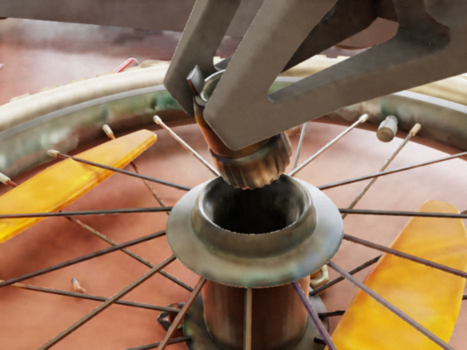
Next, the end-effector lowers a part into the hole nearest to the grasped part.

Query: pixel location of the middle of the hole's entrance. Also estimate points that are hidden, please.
(253, 198)
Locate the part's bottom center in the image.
(257, 164)
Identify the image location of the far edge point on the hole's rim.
(253, 170)
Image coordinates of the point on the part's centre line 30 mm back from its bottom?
(223, 89)
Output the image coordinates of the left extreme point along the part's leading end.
(223, 172)
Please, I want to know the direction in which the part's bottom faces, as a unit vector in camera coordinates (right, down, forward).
[0.34, 0.65, 0.68]
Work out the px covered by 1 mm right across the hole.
3.1
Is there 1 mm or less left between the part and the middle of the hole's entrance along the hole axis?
no
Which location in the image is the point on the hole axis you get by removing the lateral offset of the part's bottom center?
(252, 166)
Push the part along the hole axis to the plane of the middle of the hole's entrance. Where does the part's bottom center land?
(257, 196)
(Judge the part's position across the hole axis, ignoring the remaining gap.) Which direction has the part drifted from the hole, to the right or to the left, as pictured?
It has drifted to the right.
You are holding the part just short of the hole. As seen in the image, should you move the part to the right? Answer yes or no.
No
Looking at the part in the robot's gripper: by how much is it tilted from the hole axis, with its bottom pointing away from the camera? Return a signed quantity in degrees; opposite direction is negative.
13.0
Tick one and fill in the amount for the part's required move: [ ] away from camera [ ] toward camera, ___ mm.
Toward camera, 1.3 mm
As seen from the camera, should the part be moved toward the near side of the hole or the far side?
near
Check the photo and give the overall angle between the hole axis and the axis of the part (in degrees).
21.5°
